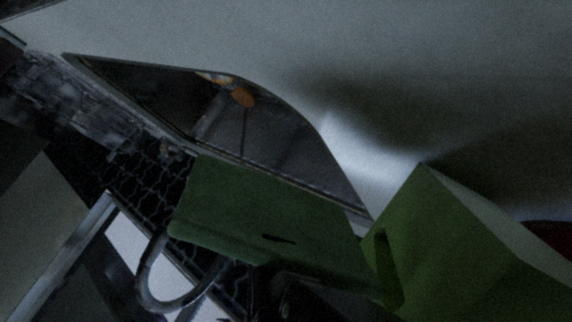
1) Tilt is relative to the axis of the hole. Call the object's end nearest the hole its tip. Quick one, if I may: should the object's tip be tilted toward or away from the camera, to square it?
Toward

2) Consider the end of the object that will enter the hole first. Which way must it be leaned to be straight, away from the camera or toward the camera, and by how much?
Toward the camera, 18°

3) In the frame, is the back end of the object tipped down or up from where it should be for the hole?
down
